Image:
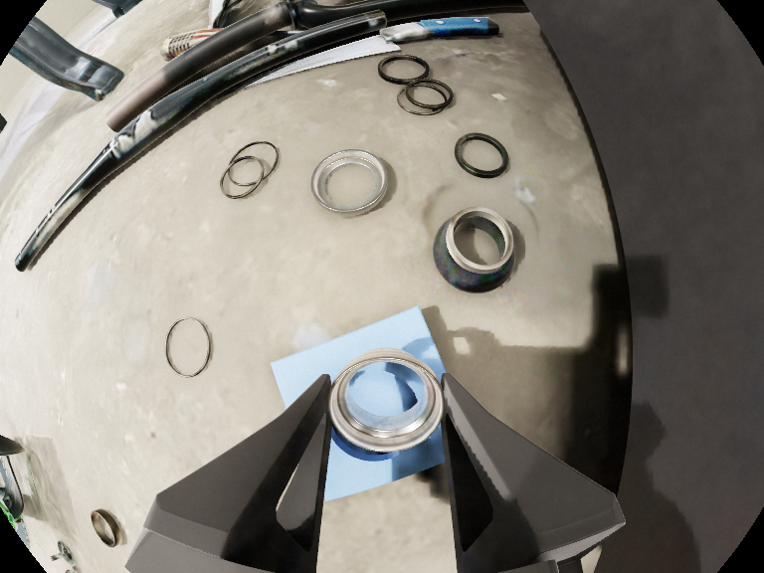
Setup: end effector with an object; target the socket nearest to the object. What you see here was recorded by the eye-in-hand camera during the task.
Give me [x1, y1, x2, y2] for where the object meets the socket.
[200, 250, 490, 540]
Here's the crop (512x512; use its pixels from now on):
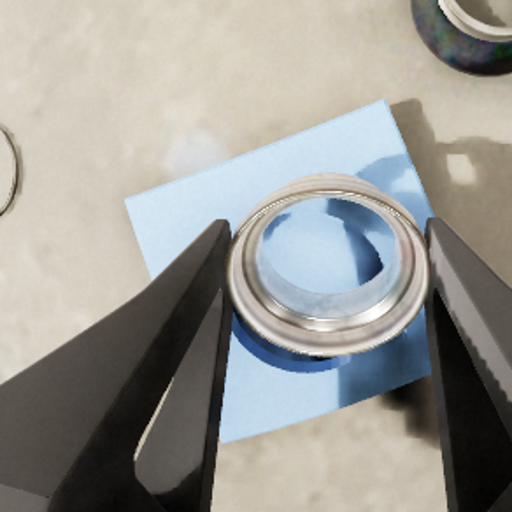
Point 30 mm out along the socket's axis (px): (295, 318)
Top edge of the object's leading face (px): (328, 171)
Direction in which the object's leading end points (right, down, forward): [0.02, -0.20, 0.98]
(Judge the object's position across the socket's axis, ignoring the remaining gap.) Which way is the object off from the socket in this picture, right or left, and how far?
Right, 7 mm
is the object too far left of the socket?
no
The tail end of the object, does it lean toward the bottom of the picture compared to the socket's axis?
Yes
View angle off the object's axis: 30°
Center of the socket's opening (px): (304, 294)
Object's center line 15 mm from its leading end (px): (328, 275)
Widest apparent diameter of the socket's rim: 169 px
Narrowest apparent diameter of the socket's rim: 160 px
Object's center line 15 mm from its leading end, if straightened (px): (327, 244)
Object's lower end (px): (328, 238)
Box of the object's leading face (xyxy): [255, 171, 403, 297]
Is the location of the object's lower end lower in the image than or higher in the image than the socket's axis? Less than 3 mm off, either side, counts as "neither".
Higher
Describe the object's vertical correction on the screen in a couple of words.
Move it down
